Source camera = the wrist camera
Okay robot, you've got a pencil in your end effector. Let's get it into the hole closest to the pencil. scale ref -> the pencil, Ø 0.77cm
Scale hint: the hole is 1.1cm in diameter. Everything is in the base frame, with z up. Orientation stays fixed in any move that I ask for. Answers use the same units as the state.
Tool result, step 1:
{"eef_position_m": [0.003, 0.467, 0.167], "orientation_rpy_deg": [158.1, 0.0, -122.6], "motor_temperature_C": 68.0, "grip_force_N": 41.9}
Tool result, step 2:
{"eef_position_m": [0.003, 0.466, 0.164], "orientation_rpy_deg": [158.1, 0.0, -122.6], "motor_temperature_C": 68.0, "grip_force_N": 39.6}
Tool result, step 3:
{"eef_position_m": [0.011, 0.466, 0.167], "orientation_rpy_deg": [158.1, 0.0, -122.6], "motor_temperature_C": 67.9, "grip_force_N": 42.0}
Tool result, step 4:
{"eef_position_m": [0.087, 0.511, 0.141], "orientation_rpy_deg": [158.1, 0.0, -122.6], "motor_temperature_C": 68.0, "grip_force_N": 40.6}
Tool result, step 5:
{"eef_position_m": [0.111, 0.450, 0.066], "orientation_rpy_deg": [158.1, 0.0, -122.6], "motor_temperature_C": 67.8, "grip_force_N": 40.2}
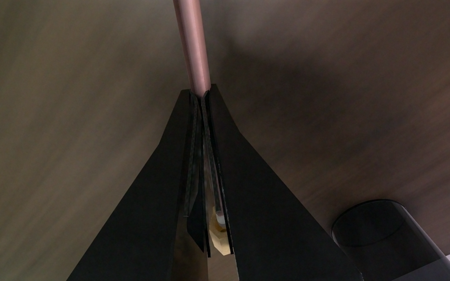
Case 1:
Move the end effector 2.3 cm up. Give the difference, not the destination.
[0.000, 0.000, 0.023]
